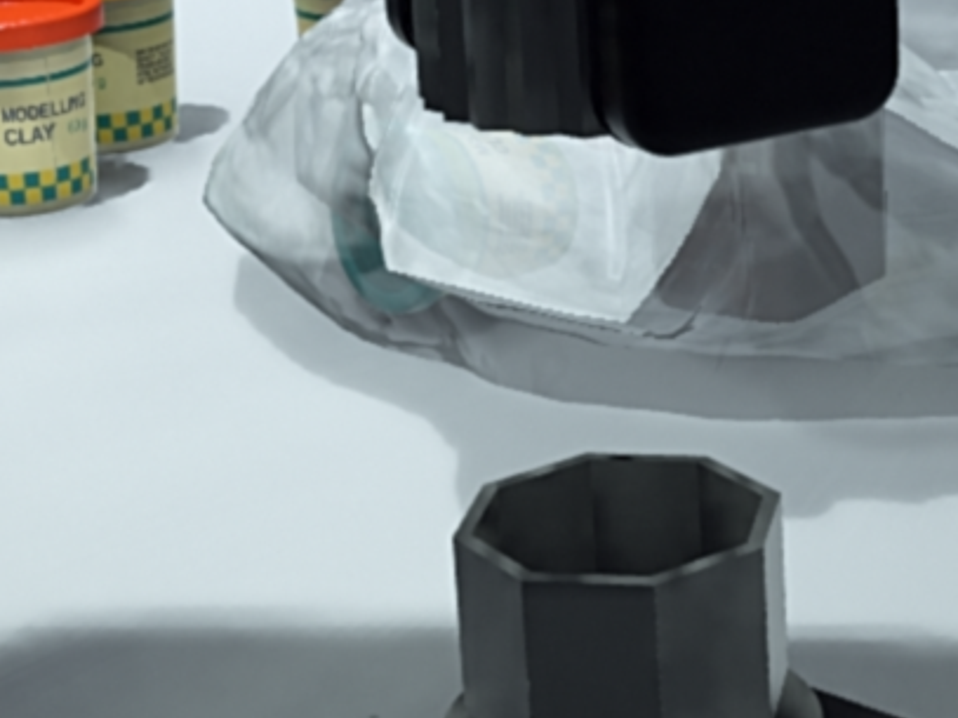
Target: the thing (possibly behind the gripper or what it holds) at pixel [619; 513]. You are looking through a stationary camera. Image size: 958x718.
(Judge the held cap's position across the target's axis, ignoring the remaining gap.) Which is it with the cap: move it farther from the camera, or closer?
Move it farther from the camera, 7.7 mm.
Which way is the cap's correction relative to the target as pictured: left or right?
Left
